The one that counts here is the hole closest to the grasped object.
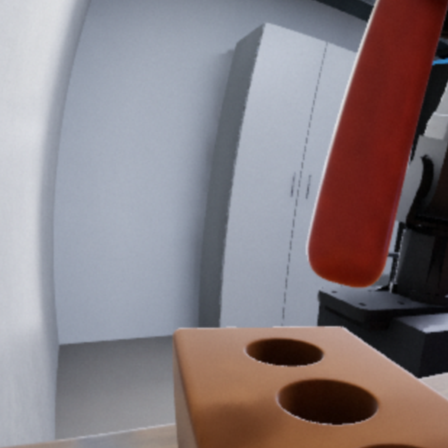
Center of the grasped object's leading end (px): (341, 284)
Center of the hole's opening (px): (327, 399)
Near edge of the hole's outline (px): (325, 424)
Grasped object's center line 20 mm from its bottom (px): (369, 175)
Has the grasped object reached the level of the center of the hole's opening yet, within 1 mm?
No
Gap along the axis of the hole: 2.31 cm
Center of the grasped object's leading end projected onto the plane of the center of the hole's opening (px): (327, 399)
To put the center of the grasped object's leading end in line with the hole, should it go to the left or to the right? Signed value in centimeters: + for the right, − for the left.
0.00
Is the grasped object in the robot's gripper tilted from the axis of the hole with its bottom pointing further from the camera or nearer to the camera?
Nearer
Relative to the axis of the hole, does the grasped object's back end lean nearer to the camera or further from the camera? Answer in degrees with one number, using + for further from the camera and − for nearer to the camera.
2
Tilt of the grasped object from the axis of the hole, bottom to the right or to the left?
Left
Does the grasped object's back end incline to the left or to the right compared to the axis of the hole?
Right
